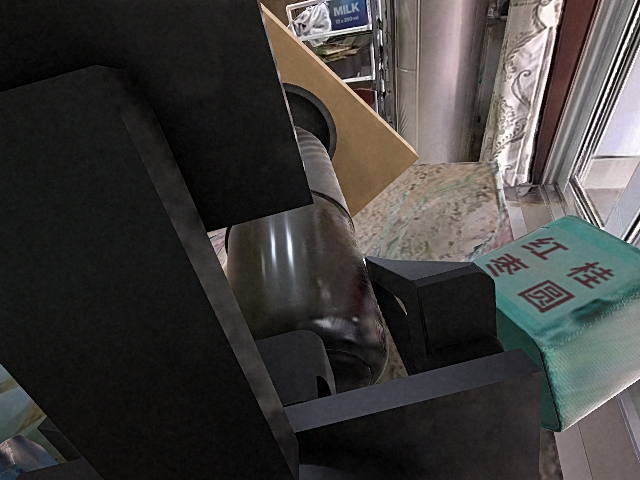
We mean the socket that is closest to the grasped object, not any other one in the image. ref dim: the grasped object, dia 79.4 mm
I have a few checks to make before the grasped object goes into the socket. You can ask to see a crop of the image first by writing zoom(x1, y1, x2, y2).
zoom(110, 0, 490, 380)
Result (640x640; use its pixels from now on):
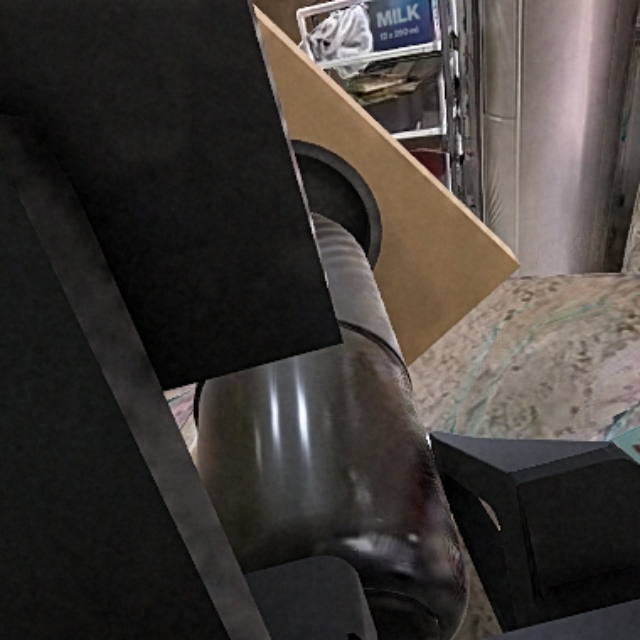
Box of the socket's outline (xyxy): [205, 152, 370, 309]
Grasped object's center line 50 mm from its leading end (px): (298, 346)
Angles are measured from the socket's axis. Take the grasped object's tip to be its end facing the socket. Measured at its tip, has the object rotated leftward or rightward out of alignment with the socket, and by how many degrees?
Leftward, 3°
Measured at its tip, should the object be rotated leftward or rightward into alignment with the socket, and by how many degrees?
Rightward, 3°
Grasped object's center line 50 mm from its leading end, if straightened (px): (290, 353)
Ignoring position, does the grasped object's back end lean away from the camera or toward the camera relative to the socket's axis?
Toward
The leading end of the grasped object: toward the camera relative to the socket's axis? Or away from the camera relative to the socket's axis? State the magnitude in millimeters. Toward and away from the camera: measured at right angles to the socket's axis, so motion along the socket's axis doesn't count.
Away, 12.7 mm
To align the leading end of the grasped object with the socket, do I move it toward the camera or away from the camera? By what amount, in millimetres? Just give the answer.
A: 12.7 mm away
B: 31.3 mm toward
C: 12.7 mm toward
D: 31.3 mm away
C
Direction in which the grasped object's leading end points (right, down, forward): [-0.15, -0.62, 0.77]
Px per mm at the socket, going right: 2.0
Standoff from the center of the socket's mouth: 29.8 mm
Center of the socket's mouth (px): (289, 238)
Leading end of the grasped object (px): (291, 291)
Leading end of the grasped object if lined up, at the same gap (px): (288, 267)
